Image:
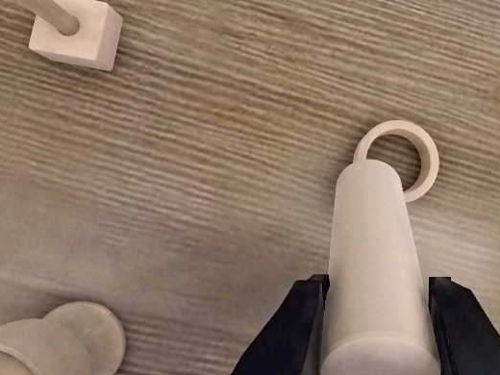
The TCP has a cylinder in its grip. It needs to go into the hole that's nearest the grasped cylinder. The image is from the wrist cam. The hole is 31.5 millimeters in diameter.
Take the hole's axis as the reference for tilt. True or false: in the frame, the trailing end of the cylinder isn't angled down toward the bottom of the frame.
False

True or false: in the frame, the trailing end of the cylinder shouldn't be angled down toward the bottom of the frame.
True

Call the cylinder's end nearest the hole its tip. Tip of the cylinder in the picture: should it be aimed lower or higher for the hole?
lower

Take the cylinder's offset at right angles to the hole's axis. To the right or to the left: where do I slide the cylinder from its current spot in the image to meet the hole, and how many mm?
To the right, 17 mm

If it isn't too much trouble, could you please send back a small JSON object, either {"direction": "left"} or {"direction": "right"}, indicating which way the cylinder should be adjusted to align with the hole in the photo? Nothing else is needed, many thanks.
{"direction": "right"}

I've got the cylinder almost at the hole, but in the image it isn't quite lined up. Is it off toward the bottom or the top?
bottom

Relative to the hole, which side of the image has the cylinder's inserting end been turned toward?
Right

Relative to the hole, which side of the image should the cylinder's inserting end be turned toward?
Left
